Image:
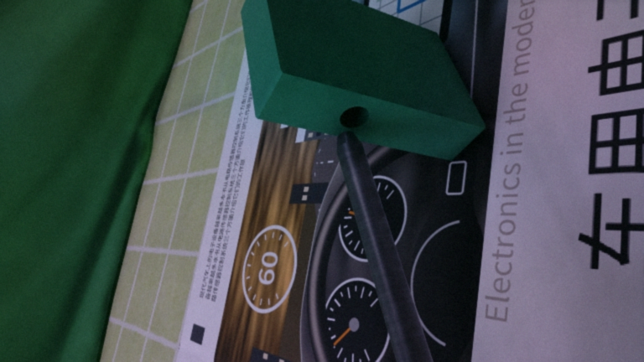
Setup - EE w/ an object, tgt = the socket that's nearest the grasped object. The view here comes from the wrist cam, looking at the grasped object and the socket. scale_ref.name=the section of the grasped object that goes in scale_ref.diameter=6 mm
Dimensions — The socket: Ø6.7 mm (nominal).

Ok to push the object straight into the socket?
No. Swing the object's tail end 4.6° toward the viewer, pivoting on its leading end. Shift the object 3.0 mm to the right and 2.5 mm toward the viewer. Then slide it straight in.
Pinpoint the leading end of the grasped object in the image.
[345, 136]
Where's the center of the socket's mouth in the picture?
[354, 117]
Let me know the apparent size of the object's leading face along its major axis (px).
22 px
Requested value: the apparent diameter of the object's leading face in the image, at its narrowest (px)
12 px
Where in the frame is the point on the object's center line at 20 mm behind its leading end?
[369, 213]
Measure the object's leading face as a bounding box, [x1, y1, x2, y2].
[335, 129, 356, 143]
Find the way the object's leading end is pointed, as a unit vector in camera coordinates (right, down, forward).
[-0.21, -0.83, 0.51]
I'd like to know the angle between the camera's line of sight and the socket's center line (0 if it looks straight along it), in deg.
48.5°
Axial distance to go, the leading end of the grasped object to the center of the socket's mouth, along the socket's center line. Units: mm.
2.5 mm
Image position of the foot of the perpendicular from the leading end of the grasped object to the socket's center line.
[357, 125]
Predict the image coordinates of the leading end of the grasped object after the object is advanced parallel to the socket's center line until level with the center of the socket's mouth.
[343, 128]
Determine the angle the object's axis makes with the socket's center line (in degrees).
4.6°
